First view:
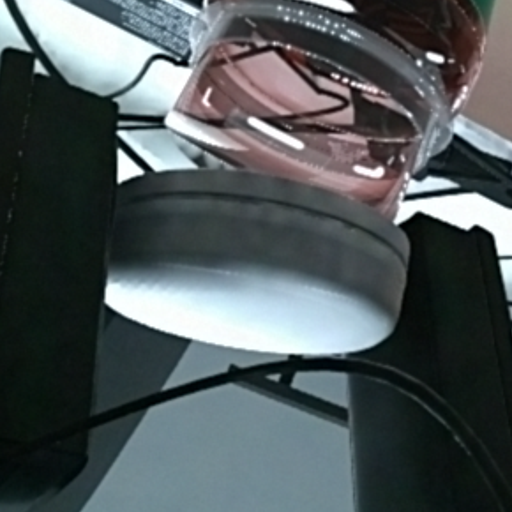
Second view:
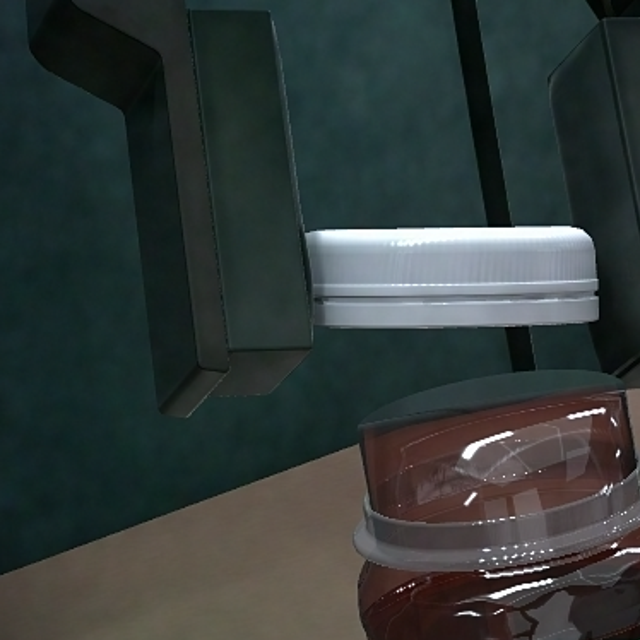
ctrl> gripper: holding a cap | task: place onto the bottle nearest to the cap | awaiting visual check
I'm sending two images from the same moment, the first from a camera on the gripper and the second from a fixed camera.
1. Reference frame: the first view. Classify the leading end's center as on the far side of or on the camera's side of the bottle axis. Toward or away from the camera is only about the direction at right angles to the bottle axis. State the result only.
Camera's side
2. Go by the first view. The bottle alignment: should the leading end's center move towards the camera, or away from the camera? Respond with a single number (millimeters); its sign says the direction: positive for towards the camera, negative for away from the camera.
-6.5
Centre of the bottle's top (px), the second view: (491, 407)
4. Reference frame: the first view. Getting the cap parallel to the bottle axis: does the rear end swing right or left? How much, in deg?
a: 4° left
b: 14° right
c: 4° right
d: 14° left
d
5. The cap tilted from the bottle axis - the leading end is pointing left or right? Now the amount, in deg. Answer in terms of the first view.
14° left
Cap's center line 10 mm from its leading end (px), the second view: (443, 245)
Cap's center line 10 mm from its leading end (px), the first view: (244, 302)
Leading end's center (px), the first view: (257, 229)
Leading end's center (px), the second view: (444, 322)
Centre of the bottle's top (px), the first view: (279, 172)
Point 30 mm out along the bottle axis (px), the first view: (190, 370)
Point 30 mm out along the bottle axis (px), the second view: (454, 181)
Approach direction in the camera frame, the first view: [0.36, -0.84, 0.40]
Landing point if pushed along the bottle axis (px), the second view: (458, 402)
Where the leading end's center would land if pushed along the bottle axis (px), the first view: (289, 158)
